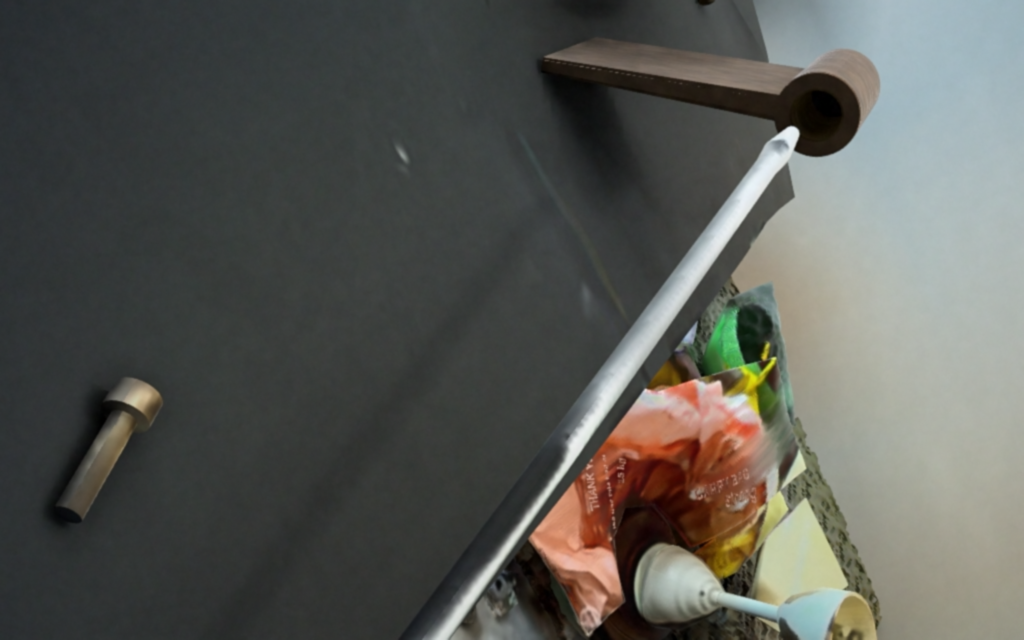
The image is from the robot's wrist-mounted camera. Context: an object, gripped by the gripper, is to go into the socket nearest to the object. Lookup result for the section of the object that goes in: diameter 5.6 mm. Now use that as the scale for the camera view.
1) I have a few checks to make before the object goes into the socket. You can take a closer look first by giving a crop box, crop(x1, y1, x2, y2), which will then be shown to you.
crop(710, 60, 850, 200)
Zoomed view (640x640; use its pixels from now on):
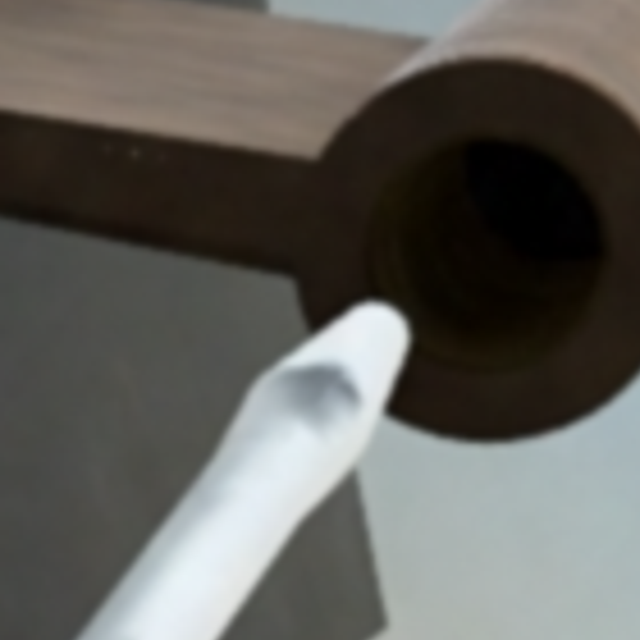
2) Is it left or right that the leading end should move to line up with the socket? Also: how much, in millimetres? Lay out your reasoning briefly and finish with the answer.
Leading end at (374,335), socket at (486,253)
Gap along the axis ≈ 16.3 mm
Pushed straight in, it lands at (431,272)
Its miss has a component of 53.8 px left
Scale that way ≈ 21.53 px/mm
Offset = 53.8 / 21.53 = 2.5 mm
=> right, 2.5 mm
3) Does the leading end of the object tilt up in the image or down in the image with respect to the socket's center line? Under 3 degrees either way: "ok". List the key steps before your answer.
Leading end at (374,335)
30 mm back along its center line: (192,590)
If it were straight, that would be at (250,473)
The difference has a component of 124.7 px down in the image
At about 24.34 px/mm, that's 124.7 / 24.34 = 5.1 mm
Its tail end leans asin(5.1 / 30) = 10° that way, so its leading end points up in the image
=> up
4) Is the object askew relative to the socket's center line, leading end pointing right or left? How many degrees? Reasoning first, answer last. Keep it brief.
Leading end at (374,335)
30 mm back along its center line: (192,590)
If it were straight, that would be at (250,473)
The difference has a component of 52.2 px left
At about 24.86 px/mm, that's 52.2 / 24.86 = 2.1 mm
Its tail end leans asin(2.1 / 30) = 4° that way, so its leading end points right
=> right, 4 degrees
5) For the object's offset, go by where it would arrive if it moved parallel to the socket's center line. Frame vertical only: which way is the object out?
Toward the bottom
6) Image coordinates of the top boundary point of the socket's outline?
(496,138)
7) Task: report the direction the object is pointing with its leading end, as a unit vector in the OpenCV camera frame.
[0.42, -0.46, 0.78]
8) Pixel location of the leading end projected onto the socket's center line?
(432,315)
